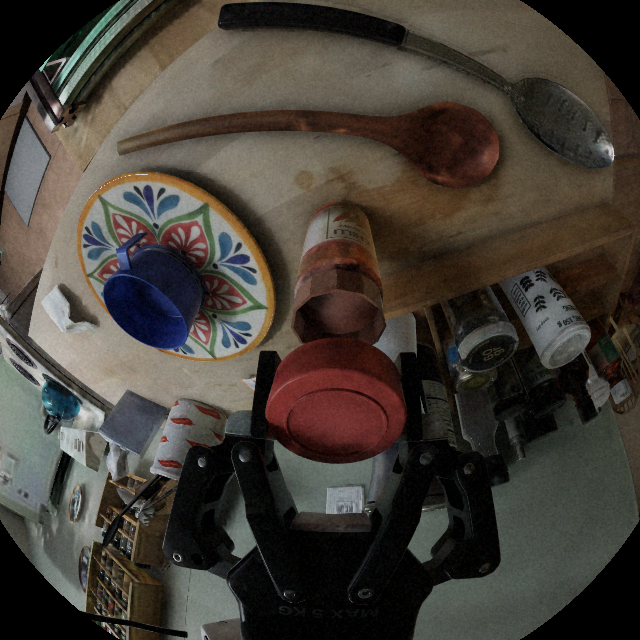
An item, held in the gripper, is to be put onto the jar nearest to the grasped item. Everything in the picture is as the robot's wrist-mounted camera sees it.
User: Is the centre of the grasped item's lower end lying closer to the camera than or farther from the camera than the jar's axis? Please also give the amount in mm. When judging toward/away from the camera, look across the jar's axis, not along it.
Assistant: farther, 2.5 mm
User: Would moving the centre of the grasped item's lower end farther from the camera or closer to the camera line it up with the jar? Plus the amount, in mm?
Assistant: closer, 2.5 mm
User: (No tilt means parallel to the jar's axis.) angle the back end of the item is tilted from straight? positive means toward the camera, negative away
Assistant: +20°
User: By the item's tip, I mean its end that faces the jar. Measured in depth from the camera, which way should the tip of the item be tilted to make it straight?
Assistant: Toward the camera
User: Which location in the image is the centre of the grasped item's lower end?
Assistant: [337, 393]
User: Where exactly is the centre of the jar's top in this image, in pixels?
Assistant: [338, 326]
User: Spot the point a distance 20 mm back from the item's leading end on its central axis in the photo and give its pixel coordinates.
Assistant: [335, 427]
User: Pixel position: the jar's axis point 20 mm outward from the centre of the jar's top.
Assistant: [337, 358]
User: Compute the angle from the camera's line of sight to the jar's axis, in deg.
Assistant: 47°
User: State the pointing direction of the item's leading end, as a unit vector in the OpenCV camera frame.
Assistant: [0.08, -0.43, 0.90]
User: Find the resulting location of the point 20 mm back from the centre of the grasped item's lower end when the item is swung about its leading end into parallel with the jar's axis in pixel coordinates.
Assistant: [336, 436]
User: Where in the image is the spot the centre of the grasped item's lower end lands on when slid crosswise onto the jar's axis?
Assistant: [337, 390]
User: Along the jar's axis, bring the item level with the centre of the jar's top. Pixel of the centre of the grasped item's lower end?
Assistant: [338, 330]
